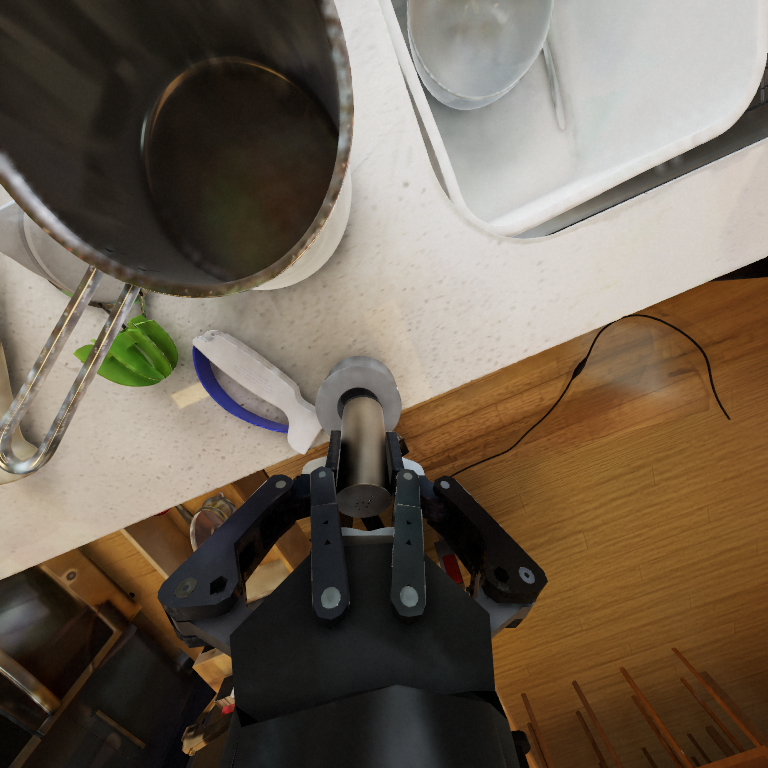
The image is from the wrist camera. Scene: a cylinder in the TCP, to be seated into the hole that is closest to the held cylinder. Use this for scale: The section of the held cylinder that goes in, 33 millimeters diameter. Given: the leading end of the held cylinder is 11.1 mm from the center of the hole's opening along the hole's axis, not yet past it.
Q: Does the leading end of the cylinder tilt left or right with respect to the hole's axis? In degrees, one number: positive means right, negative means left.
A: -3

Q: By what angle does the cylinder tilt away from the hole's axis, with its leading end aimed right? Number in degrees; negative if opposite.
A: -3

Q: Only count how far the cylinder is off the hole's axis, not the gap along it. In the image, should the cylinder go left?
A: Yes

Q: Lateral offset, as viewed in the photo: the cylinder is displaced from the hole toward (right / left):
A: Right

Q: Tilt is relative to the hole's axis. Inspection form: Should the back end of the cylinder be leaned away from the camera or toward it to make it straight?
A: The back end should be leaned 17° toward the camera.

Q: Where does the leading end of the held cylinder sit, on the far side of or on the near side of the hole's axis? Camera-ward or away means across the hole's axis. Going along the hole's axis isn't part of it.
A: Near side

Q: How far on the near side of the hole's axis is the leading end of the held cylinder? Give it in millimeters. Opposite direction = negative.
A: 2
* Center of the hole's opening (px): [358, 408]
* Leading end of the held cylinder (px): [363, 411]
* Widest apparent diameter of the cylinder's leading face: 41 px
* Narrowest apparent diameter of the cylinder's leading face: 31 px
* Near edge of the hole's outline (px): [360, 387]
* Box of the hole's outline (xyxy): [337, 387, 380, 427]
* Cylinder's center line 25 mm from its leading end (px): [363, 433]
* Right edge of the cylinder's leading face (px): [383, 412]
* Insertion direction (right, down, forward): [-0.05, -0.28, 0.96]
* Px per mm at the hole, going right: 1.2
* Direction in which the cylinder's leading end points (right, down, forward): [-0.07, -0.55, 0.83]
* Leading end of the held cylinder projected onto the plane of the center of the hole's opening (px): [363, 406]
